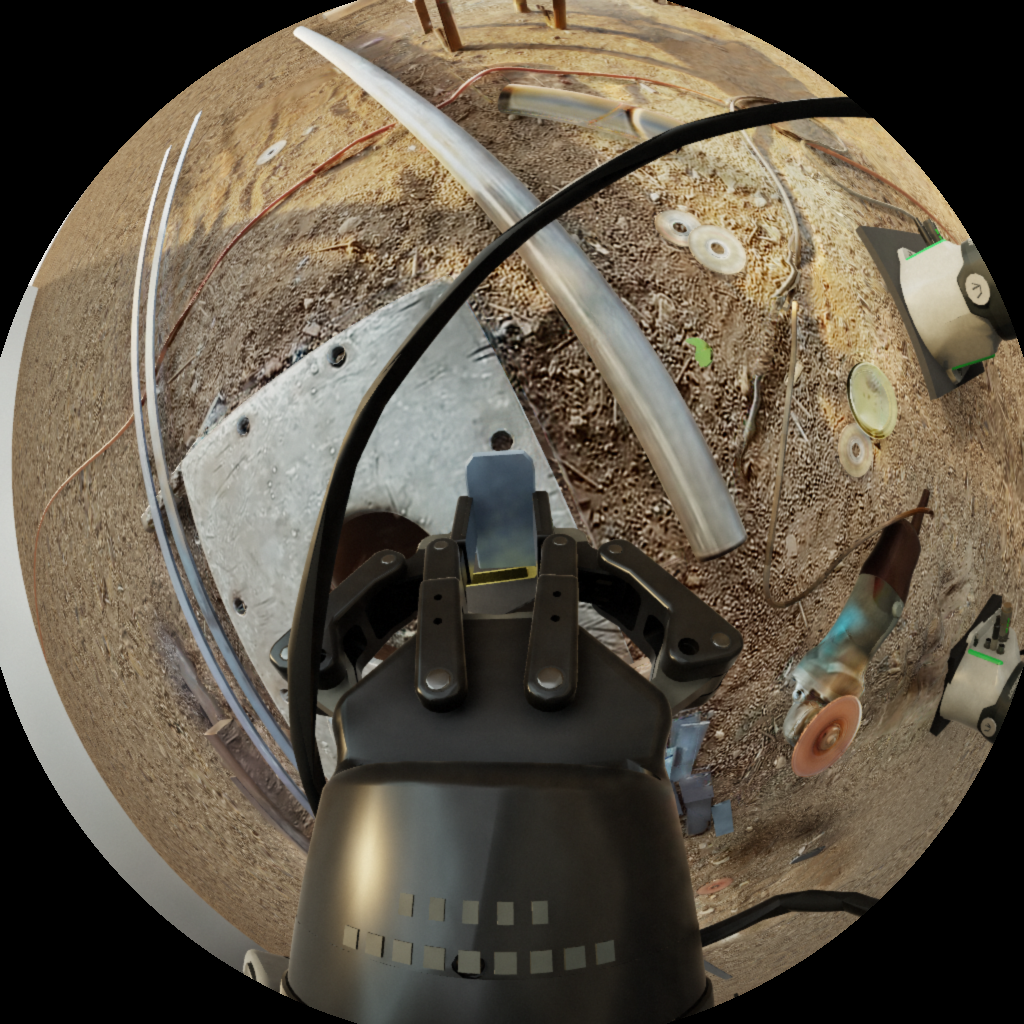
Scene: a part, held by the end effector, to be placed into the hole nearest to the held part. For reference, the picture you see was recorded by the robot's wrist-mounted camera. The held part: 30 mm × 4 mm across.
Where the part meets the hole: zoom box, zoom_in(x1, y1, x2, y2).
zoom_in(400, 400, 600, 600)
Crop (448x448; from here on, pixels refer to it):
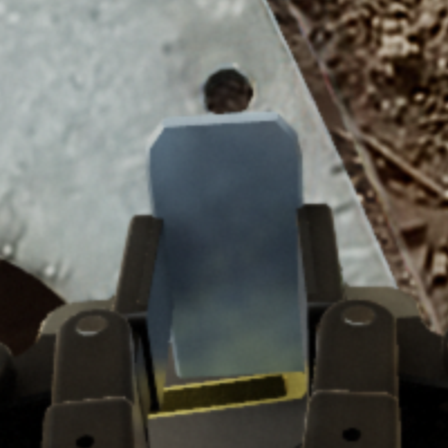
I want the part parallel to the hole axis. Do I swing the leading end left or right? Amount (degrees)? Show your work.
Leading end at (241, 368)
50 mm back along its center line: (225, 179)
If it were straight, that would be at (197, 172)
The difference has a component of 24.0 px right
At about 5.1 px/mm, that's 24.0 / 5.1 = 4.7 mm
Its back end leans asin(4.7 / 50) = 5° that way, so its leading end points left
So: right, 5°
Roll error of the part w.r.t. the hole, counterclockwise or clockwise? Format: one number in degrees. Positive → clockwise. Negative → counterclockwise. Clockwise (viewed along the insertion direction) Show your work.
Across its leading end, its midline runs from (177, 371) to (307, 365)
Matched to the hole, that would run from (176, 372) to (307, 365)
So it's rolled about 0°
So: 0
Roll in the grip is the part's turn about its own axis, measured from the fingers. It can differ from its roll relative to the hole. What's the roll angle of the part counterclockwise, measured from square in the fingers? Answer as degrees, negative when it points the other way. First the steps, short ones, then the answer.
Across its leading end, its midline runs from (177, 371) to (307, 365)
Square in the fingers, that would run from (177, 371) to (307, 365)
So it's rolled about 0°
So: 0
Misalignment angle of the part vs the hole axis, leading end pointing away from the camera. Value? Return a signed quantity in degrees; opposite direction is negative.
6
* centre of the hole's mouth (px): (215, 395)
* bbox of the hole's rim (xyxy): [142, 373, 289, 415]
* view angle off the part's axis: 47°
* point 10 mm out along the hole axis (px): (206, 361)
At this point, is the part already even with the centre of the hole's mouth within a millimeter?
no
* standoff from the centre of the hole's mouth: 5.7 mm
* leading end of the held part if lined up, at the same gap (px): (210, 376)
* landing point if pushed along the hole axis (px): (246, 387)
